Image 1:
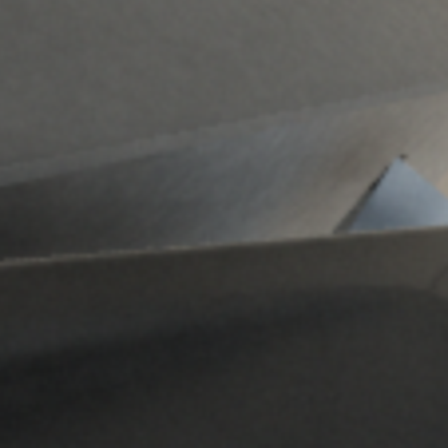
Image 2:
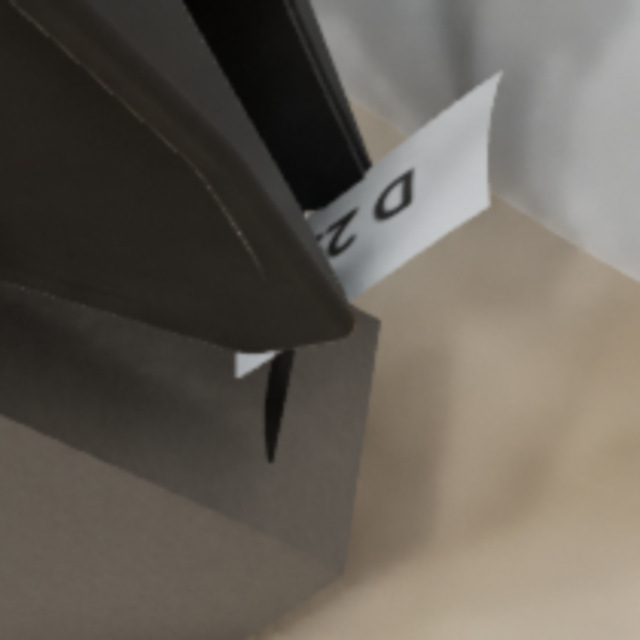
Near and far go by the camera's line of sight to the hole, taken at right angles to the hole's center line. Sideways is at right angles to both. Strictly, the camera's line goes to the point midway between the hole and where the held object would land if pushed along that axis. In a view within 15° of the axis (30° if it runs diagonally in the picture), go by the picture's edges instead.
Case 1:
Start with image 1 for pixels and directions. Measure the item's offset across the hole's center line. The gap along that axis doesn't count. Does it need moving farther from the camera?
Yes.

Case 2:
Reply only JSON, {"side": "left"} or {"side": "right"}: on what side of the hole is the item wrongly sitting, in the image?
{"side": "left"}

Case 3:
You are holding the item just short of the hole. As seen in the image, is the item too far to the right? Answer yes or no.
No

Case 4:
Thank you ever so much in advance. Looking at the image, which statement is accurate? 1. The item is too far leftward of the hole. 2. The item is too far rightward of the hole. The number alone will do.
1

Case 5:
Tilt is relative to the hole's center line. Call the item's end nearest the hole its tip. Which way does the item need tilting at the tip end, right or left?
Right

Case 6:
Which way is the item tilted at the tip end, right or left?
Left

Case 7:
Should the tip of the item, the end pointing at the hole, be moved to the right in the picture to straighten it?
Yes

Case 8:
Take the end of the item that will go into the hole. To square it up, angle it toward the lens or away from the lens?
Away from the lens
